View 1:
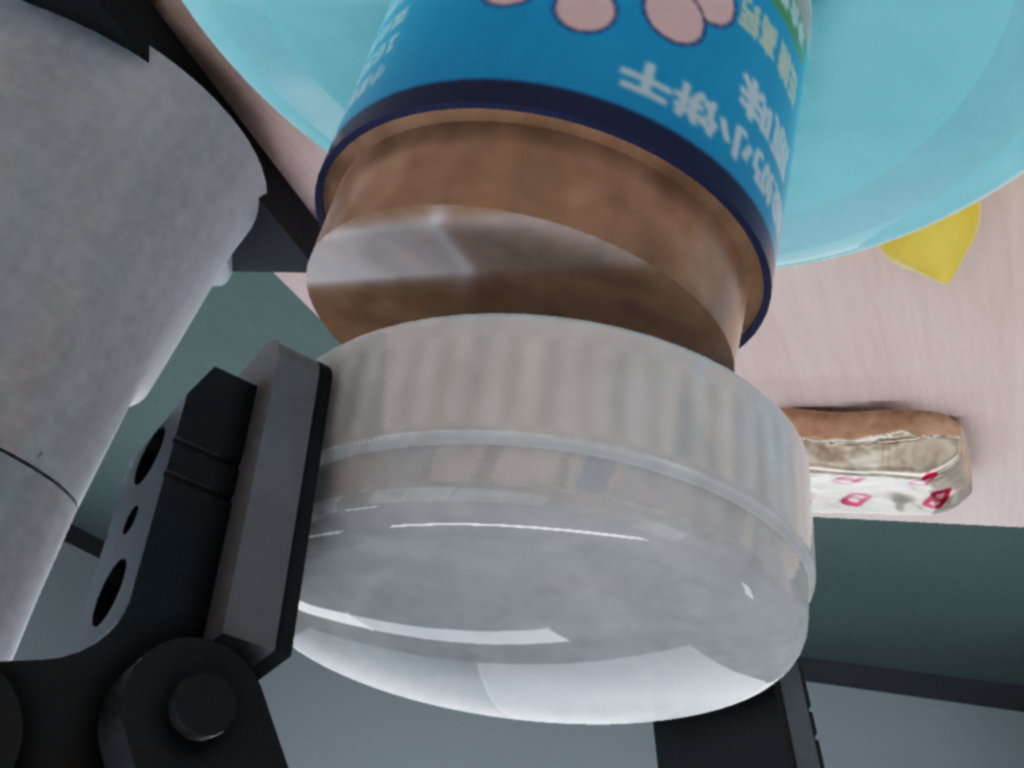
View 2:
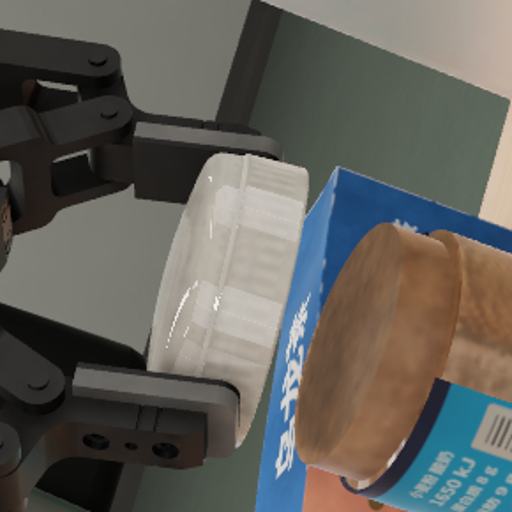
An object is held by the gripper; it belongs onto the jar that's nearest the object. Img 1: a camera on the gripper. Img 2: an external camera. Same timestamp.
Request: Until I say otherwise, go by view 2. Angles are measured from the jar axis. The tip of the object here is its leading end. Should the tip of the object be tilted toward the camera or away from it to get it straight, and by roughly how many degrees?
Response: Away from the camera, 9°

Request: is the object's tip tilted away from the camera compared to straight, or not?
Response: no

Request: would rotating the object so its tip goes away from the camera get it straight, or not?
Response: yes

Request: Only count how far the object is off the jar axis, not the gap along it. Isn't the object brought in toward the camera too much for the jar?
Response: No

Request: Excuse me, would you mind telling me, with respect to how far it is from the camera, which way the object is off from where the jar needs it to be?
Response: Too far from the camera

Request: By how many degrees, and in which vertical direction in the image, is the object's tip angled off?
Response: 5° up

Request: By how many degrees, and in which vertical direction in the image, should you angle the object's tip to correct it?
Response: 5° down

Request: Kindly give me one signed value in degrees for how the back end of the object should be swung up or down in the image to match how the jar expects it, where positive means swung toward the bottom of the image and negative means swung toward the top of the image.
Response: -5°

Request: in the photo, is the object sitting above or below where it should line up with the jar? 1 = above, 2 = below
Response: 1
